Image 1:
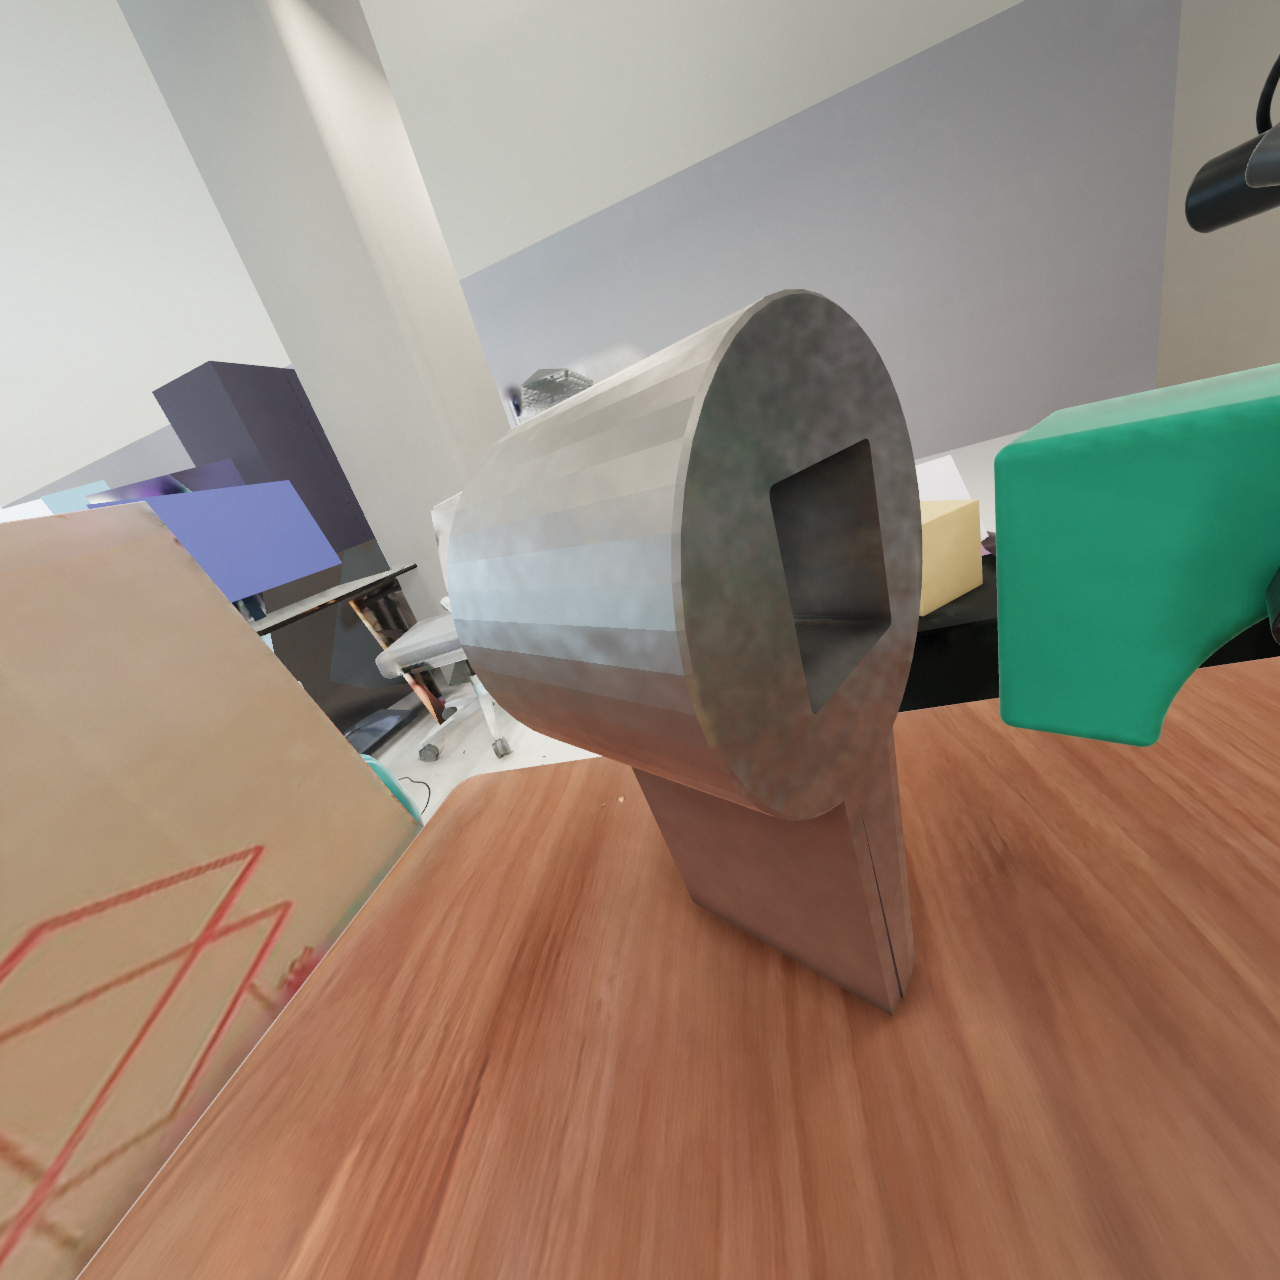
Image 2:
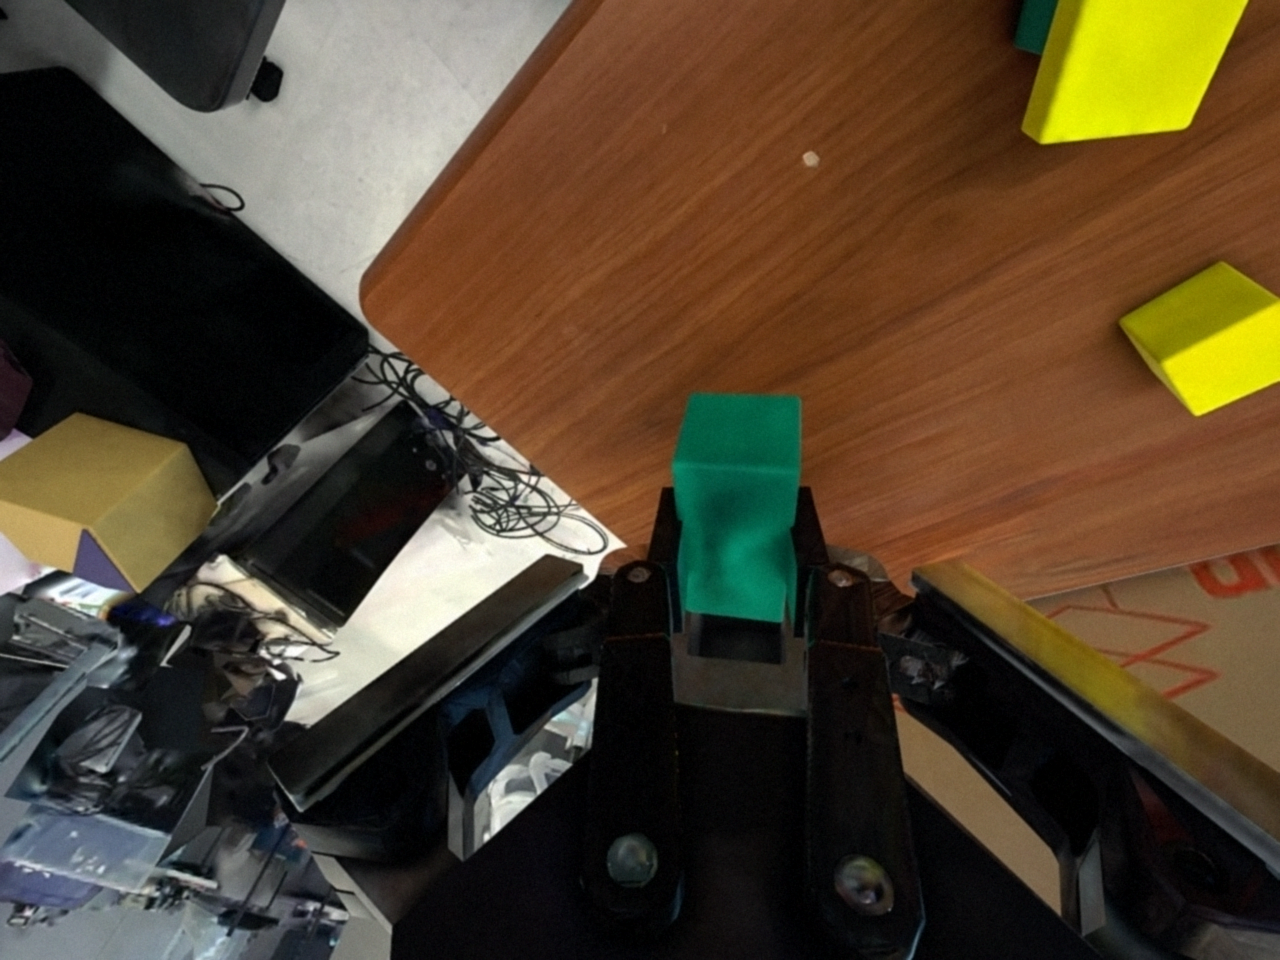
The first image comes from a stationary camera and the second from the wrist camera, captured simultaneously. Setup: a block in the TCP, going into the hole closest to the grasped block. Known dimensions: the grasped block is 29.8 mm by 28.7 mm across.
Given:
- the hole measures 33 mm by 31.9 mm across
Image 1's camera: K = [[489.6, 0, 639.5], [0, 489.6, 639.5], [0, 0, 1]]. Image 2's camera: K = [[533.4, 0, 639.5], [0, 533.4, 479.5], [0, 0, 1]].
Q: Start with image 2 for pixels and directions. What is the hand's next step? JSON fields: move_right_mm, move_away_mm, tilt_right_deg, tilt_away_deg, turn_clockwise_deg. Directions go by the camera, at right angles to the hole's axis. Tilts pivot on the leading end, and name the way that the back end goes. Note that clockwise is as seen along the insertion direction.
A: {"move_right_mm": -0.1, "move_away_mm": 0.2, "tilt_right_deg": -1, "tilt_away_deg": 0, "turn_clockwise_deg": -2}
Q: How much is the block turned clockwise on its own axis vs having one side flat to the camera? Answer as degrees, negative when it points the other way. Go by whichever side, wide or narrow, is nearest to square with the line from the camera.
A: 4.2
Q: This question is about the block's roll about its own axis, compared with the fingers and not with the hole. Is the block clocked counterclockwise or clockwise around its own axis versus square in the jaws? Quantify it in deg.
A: 5.7° clockwise
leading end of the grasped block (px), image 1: (1024, 559)
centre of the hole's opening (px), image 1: (842, 569)
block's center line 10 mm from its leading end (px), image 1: (1145, 554)
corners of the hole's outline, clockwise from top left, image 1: (767, 487), (868, 436), (892, 623), (813, 718)
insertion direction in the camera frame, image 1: [-0.69, -0.05, 0.72]
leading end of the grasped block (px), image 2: (737, 578)
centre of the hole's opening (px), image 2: (737, 616)
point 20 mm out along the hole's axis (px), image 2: (737, 581)
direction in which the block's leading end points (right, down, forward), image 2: [0.11, 0.73, 0.67]
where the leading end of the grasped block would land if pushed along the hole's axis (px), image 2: (737, 616)
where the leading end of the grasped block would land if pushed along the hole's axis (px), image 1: (842, 568)
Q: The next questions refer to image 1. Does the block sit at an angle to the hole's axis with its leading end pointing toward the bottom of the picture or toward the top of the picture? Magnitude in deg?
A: 0.6° up
